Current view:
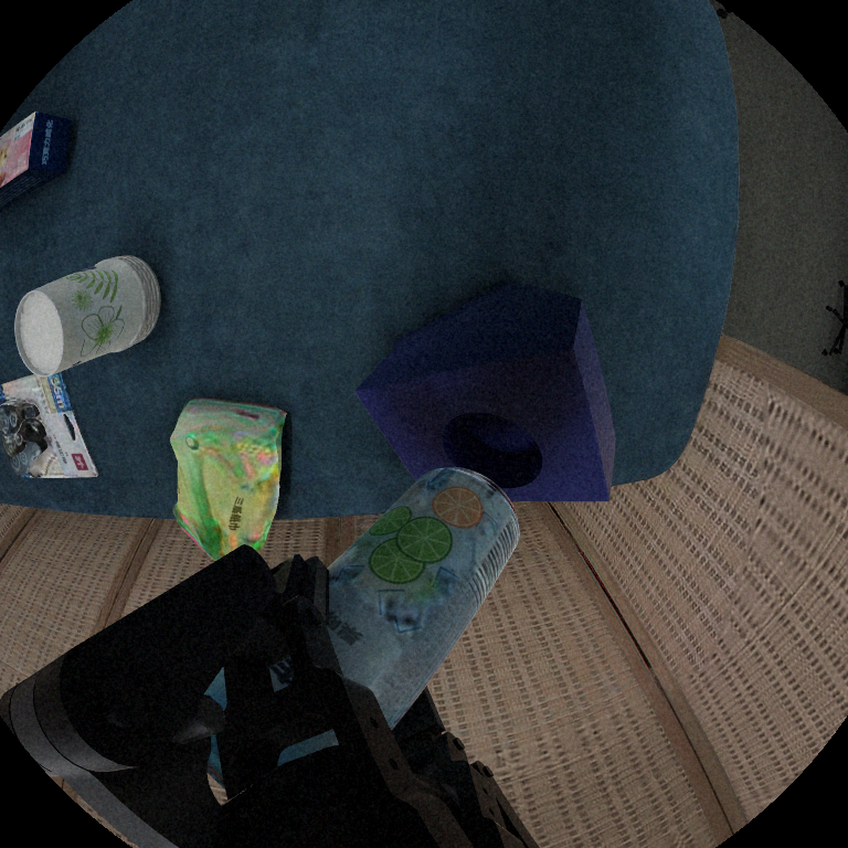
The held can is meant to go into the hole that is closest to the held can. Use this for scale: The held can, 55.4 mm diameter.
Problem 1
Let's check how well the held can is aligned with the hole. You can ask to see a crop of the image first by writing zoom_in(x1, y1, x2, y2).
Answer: zoom_in(160, 328, 680, 848)
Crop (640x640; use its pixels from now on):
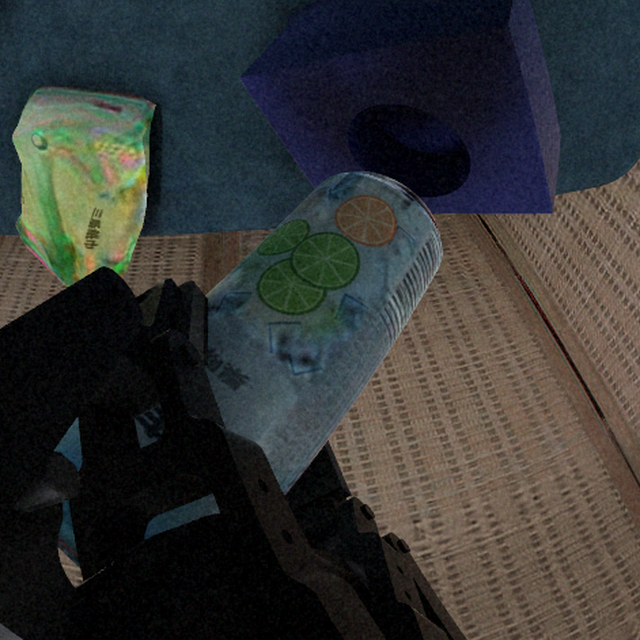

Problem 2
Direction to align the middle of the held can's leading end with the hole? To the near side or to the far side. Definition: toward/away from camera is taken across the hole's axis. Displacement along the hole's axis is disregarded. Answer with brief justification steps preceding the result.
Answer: Leading end at (381, 223), hole at (406, 154)
Gap along the axis ≈ 40.0 mm
Pushed straight in, it lands at (413, 151)
Its miss has a component of 5.7 px to the near side
Scale that way ≈ 1.45 px/mm
Offset = 5.7 / 1.45 = 3.9 mm
So: far side

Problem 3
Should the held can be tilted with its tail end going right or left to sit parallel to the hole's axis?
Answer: right

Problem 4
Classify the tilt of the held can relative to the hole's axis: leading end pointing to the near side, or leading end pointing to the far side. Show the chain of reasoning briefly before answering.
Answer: If it were straight, the held can would be seen about 60° from end-on
It's seen about 51° from end-on
Its tail end leans 60 - 51 = 9° to the near side, so its leading end points to the far side
So: far side

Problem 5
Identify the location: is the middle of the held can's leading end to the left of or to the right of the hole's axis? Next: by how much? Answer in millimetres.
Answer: 2.0 mm right

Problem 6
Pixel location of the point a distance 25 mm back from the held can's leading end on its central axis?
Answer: (348, 267)

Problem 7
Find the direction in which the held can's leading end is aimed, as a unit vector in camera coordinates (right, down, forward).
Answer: [0.55, -0.46, 0.70]
